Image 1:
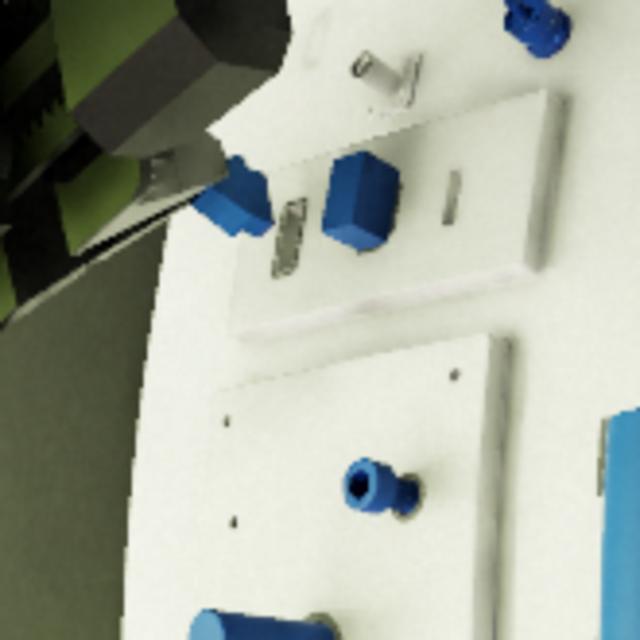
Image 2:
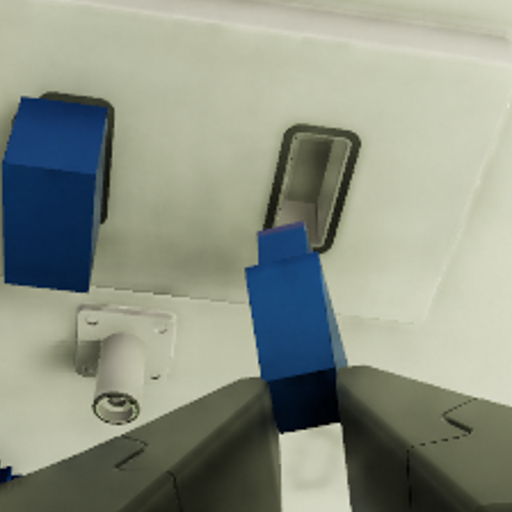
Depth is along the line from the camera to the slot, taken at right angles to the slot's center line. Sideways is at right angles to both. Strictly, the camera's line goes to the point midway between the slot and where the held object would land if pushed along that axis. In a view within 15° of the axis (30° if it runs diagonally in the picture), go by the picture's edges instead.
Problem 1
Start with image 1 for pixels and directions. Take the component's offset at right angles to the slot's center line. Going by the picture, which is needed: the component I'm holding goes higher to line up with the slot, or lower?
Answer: lower
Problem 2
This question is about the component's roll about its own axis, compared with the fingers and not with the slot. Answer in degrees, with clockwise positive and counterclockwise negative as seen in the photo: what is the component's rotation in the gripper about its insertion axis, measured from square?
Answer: -7°
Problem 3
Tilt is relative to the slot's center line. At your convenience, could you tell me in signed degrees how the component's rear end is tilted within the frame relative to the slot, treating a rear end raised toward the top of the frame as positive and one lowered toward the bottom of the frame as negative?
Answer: -4°
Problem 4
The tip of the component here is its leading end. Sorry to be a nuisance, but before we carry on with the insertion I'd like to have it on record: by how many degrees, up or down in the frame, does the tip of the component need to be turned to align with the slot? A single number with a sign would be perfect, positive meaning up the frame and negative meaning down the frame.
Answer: -4°
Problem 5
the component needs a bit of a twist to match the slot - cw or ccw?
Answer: cw
